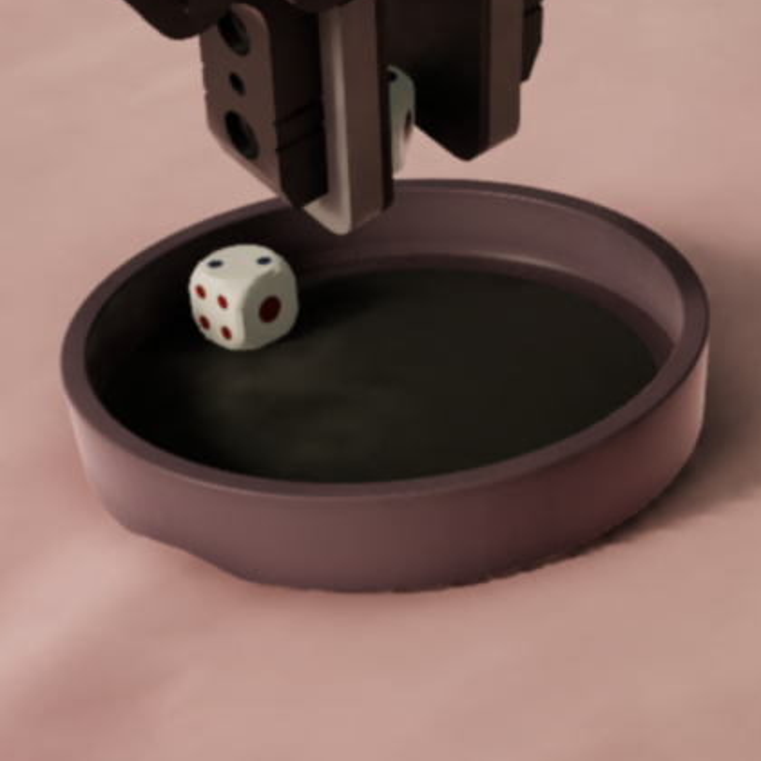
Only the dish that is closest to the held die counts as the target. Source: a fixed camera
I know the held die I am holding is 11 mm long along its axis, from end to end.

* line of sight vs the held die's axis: 49°
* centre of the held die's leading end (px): [365, 153]
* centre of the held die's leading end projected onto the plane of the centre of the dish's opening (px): [381, 320]
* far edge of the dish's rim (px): [371, 190]
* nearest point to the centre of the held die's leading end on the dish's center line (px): [368, 155]
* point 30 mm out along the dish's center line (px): [364, 110]
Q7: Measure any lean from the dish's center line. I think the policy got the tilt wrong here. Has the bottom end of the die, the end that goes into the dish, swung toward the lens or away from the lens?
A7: away
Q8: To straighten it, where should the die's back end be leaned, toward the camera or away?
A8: It should be leaned away from the camera.
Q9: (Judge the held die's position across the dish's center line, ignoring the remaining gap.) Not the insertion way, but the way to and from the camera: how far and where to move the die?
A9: 0.8 mm closer to the camera
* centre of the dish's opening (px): [384, 322]
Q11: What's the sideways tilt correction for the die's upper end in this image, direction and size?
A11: Left, 3°
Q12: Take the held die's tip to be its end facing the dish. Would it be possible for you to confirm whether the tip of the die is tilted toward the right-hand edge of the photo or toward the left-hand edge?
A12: It is tilted toward the left-hand edge.
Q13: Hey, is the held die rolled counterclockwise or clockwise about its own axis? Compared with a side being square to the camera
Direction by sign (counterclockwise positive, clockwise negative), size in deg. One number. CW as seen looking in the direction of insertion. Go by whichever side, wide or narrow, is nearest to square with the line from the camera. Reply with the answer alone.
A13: -13
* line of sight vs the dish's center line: 61°
